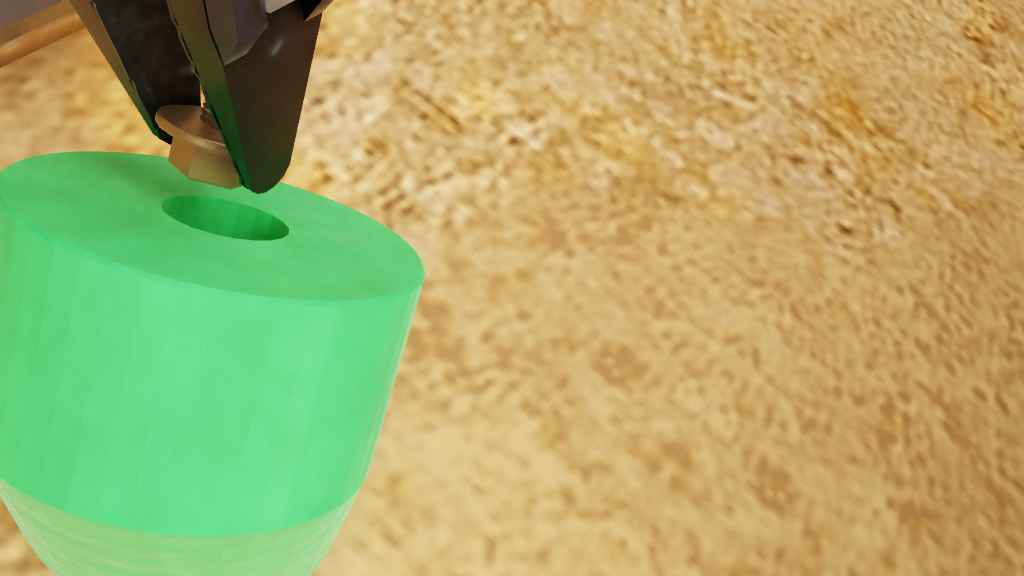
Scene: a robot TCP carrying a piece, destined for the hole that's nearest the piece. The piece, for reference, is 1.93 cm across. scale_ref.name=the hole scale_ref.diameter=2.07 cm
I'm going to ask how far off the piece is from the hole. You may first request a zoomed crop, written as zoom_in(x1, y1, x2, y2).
zoom_in(40, 30, 400, 390)
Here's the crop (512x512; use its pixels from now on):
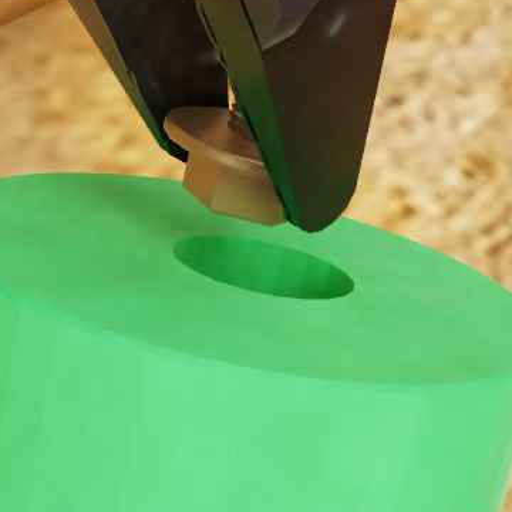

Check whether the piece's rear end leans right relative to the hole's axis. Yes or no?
Yes

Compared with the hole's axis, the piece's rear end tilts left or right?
Right

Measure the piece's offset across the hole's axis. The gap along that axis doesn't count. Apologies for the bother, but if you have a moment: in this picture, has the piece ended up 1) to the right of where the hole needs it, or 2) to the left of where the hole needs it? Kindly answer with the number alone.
2

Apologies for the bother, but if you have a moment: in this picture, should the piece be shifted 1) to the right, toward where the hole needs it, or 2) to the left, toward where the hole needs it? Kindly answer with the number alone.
1

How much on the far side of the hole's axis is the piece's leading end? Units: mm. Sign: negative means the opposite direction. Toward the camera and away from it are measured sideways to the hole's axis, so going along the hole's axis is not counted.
-4.8

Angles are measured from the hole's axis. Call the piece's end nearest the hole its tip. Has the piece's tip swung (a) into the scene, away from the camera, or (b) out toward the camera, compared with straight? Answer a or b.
a

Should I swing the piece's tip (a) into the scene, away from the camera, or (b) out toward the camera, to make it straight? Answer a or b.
b
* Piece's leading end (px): (243, 205)
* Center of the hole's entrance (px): (265, 266)
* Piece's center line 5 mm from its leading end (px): (253, 163)
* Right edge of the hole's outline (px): (355, 285)
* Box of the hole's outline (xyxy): [172, 235, 354, 299]
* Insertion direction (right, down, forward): [-0.29, 0.91, 0.28]
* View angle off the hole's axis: 73.3°
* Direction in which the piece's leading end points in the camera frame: [-0.33, 0.89, 0.32]
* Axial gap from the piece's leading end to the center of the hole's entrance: 7.8 mm
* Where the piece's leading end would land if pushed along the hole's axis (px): (229, 271)
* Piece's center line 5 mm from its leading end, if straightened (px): (252, 162)
